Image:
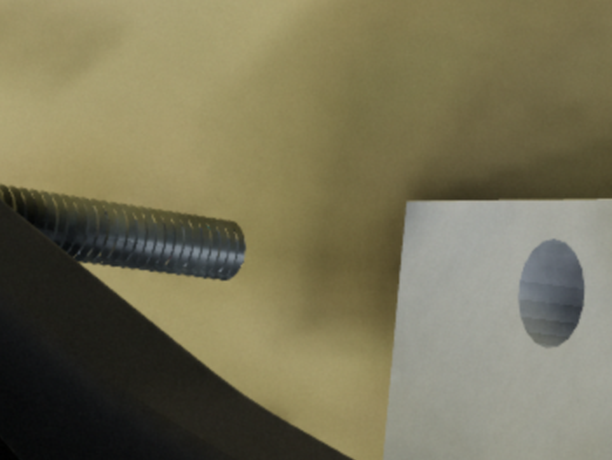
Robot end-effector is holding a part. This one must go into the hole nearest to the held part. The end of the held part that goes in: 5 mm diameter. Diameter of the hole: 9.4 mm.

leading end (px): (230, 250)
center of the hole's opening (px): (550, 293)
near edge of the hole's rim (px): (584, 297)
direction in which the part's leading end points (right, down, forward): [0.83, 0.18, 0.53]
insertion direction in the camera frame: [0.96, 0.15, 0.25]
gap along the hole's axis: 28.8 mm
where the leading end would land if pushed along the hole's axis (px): (536, 290)
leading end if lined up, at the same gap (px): (239, 253)
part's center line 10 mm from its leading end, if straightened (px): (114, 236)
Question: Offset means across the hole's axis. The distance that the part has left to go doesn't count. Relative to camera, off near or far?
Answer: Far
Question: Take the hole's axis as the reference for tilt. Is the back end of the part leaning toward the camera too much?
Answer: Yes
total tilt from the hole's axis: 18°
